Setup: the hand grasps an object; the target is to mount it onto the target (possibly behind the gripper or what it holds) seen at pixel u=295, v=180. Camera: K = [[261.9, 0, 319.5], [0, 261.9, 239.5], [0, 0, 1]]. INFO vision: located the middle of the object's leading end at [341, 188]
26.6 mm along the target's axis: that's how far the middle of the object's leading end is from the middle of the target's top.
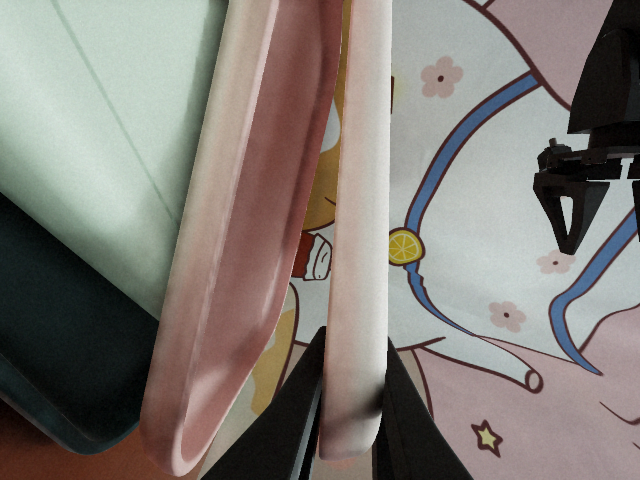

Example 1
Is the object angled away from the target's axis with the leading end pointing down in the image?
Yes
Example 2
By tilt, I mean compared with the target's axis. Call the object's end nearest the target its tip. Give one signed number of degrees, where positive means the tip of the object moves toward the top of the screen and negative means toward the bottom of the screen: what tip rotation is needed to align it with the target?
10
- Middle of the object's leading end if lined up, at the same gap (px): [340, 191]
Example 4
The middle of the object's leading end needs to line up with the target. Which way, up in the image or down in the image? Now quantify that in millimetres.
Down, 1.9 mm
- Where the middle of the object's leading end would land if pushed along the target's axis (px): [299, 178]
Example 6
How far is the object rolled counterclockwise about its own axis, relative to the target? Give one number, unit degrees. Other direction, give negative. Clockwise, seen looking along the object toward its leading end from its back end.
-20
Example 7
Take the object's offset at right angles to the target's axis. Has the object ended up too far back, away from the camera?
Yes
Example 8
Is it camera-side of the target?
No.
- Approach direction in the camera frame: [-0.97, -0.24, 0.04]
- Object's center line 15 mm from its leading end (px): [365, 189]
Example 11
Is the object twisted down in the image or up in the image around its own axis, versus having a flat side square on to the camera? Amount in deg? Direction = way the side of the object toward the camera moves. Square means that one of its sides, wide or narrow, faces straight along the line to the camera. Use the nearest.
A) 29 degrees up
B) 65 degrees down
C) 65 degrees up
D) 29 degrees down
A
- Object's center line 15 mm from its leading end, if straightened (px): [364, 193]
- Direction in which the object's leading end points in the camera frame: [-0.99, -0.07, 0.08]
